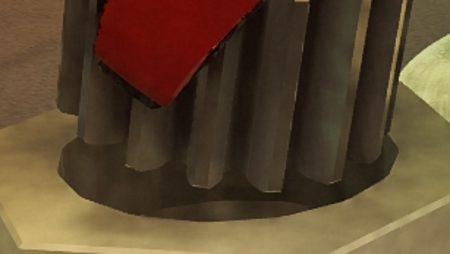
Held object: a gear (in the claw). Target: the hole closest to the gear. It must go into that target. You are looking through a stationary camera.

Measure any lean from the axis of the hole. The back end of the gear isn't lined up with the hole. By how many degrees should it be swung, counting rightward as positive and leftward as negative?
-9°

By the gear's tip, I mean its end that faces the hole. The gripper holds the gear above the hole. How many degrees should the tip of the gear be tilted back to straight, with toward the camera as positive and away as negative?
+7°
